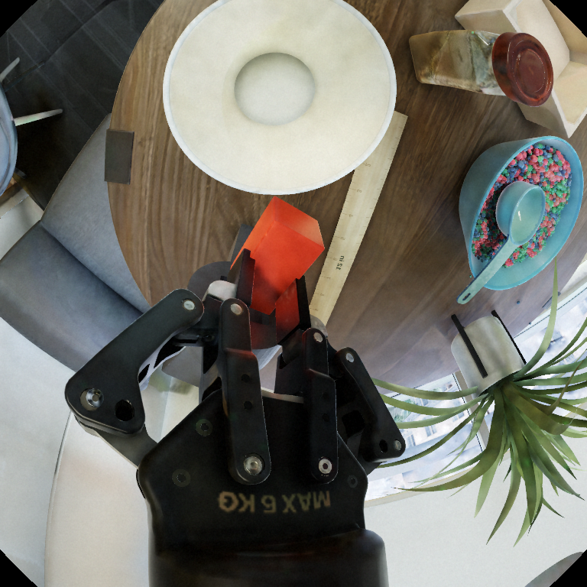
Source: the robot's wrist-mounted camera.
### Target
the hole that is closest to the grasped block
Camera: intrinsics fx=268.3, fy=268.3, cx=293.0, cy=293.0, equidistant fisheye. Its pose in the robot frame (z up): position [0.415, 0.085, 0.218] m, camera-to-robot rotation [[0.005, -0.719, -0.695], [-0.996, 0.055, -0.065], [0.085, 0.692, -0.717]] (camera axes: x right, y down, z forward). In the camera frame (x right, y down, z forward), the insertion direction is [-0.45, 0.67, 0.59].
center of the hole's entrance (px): [243, 299]
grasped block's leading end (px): [249, 290]
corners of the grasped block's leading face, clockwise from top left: [230, 266], [269, 284], [269, 316], [224, 298]
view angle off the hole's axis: 47.2°
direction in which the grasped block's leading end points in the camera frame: [-0.56, 0.61, 0.56]
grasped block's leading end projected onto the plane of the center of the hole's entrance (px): [244, 299]
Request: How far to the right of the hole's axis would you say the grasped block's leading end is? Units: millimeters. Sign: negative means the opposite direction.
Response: 0.4
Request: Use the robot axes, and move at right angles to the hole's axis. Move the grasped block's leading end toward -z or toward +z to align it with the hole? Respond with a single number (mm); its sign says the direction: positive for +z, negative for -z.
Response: 0.1
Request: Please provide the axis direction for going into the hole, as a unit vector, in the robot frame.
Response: [-0.89, 0.45, 0.00]
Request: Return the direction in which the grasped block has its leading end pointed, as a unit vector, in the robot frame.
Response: [-0.83, 0.56, -0.02]
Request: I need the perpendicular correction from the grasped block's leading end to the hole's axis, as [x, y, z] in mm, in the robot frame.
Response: [0.2, 0.4, 0.1]
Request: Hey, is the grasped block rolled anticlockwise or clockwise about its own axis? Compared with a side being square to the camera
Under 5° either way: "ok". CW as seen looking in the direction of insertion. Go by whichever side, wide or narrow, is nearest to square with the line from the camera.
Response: anticlockwise
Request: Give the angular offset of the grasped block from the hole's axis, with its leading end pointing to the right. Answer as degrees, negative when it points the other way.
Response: -7.5
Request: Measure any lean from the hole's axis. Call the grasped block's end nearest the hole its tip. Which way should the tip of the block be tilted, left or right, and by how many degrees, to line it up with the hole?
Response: Right, 7.5 degrees
